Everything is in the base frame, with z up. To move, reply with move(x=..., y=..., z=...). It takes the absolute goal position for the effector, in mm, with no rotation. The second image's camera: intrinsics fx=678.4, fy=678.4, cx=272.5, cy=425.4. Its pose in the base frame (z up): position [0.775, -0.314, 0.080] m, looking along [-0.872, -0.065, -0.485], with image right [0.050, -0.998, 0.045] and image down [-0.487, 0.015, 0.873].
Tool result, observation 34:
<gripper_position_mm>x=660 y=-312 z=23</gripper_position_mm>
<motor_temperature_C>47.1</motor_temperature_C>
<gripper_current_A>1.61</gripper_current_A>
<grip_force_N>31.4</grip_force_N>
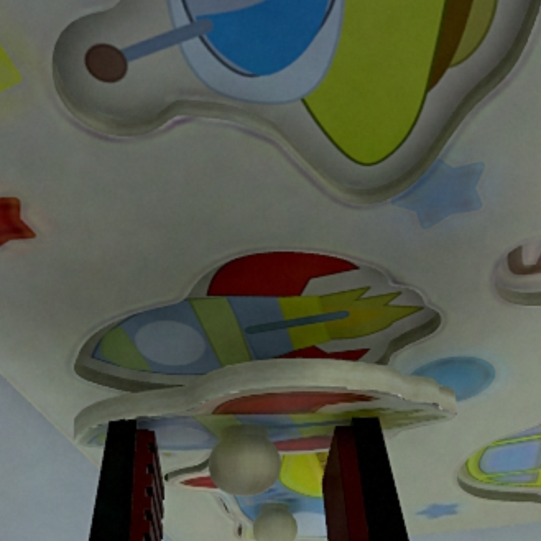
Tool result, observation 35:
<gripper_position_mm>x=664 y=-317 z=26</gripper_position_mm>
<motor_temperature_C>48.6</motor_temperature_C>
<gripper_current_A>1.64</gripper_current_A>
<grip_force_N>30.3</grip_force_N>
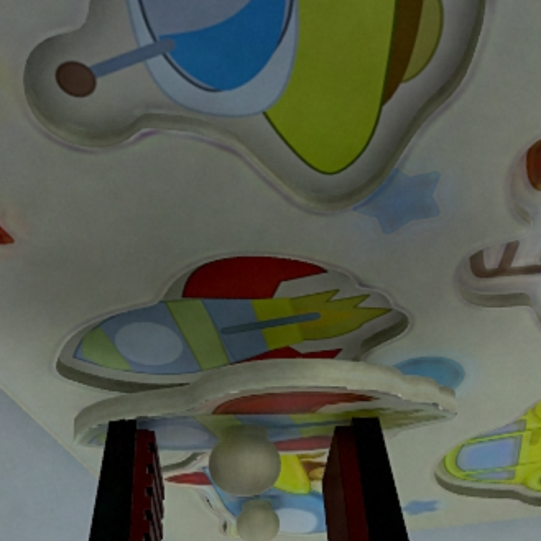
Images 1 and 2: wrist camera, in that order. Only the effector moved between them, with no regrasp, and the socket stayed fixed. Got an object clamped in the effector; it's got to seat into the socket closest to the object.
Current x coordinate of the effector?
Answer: 664 mm

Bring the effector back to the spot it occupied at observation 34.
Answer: move(x=660, y=-312, z=23)

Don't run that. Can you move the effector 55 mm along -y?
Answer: move(x=664, y=-372, z=26)
